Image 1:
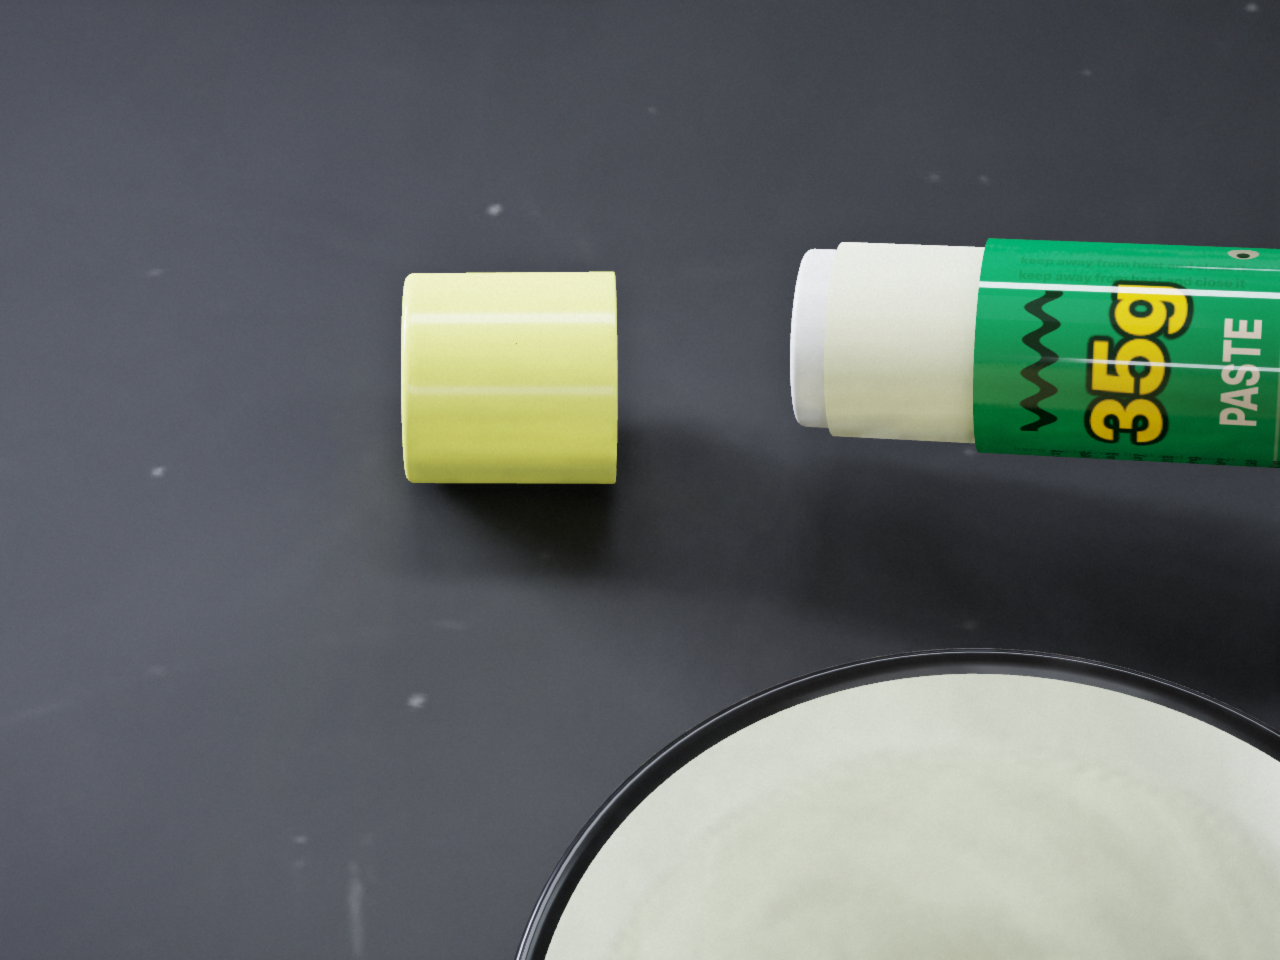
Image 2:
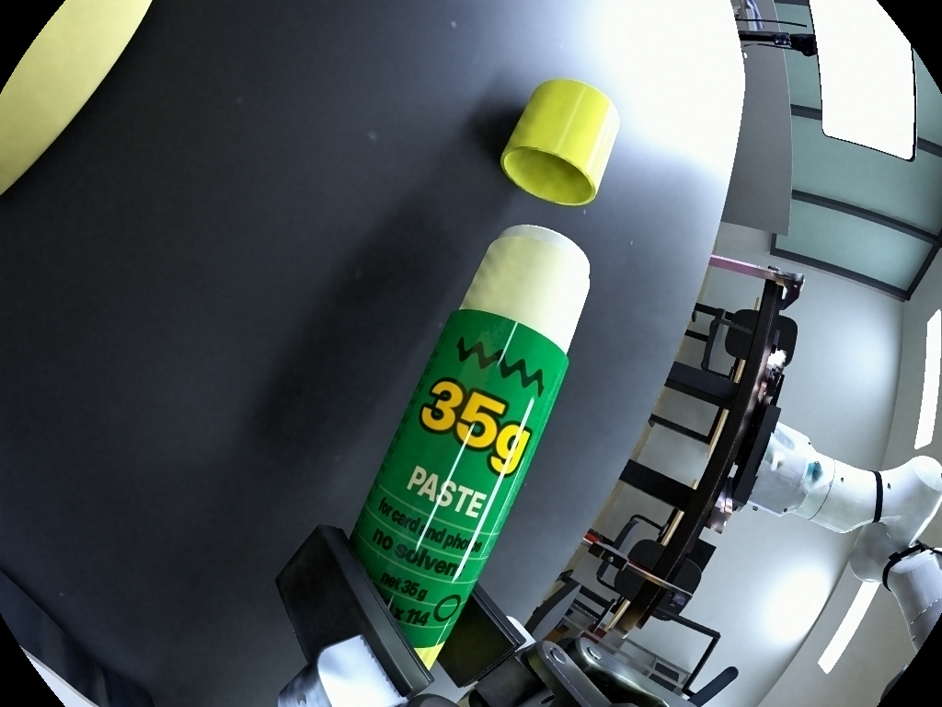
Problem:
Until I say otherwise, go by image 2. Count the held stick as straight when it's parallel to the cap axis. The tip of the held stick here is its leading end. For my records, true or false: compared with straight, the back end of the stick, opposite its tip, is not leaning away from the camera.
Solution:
True

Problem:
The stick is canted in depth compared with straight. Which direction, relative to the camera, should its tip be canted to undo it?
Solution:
Toward the camera

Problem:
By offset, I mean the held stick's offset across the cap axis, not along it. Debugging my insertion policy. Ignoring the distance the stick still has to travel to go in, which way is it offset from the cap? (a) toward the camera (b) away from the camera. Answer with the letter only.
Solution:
a

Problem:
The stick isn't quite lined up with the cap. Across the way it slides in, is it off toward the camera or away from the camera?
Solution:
toward

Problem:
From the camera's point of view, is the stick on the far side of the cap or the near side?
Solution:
The near side

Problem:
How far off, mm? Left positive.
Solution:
-7.1 mm

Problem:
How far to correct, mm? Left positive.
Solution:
7.1 mm

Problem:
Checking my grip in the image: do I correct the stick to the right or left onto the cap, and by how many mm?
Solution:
Left, 7.1 mm
